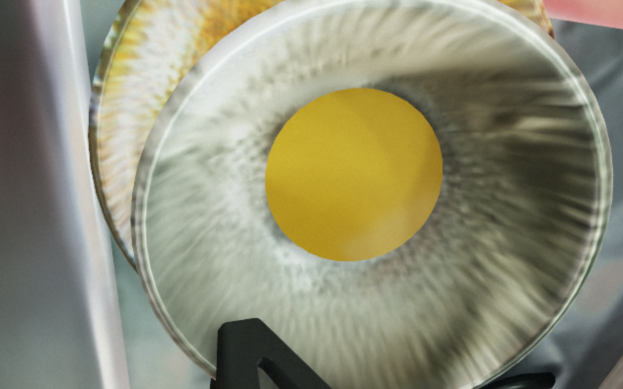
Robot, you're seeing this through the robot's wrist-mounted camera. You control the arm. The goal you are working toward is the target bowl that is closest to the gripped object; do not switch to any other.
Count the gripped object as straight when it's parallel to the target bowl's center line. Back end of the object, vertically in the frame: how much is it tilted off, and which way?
4°, up
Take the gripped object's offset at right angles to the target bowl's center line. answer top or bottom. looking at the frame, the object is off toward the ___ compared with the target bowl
bottom
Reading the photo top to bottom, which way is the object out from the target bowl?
Toward the bottom
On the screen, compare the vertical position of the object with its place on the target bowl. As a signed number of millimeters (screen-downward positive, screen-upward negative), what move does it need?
-2.4 mm
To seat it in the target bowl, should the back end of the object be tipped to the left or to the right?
right
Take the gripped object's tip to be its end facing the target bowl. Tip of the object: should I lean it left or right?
Left.
